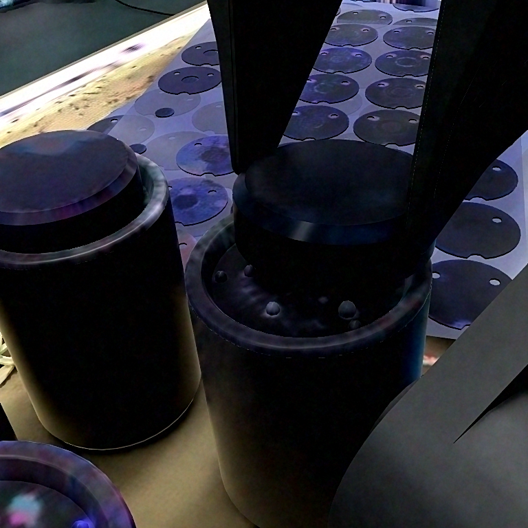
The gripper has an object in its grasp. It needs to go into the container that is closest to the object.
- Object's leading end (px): (333, 231)
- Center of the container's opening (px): (306, 260)
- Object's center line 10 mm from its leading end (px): (335, 201)
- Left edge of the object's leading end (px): (234, 230)
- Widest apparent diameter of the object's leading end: 201 px
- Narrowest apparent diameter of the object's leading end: 106 px
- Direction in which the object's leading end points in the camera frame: [0.01, 0.82, 0.57]
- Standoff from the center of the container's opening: 0.006 m
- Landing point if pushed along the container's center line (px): (333, 247)
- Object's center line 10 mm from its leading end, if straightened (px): (333, 203)
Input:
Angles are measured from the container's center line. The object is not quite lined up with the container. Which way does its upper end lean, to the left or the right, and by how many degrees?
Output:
To the right, 3°
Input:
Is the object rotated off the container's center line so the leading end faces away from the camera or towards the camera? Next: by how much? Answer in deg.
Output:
5° towards
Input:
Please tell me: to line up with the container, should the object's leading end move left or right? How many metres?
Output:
0.008 m left
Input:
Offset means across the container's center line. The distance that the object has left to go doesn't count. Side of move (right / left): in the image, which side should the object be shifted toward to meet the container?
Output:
Left
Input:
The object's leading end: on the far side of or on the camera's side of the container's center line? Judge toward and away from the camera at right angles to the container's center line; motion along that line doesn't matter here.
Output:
Far side
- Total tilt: 5°
